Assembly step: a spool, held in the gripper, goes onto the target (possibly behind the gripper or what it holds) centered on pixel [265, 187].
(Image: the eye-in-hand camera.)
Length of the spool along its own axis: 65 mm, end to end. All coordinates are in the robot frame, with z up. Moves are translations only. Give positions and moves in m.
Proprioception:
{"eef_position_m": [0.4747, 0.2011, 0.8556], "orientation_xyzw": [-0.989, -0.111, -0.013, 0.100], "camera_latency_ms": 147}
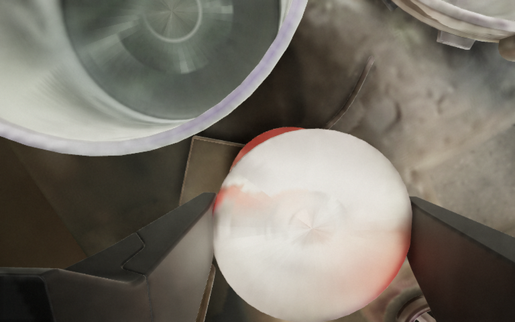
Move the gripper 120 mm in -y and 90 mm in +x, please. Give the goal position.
[0.5647, 0.0811, 0.8556]
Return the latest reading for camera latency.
147 ms
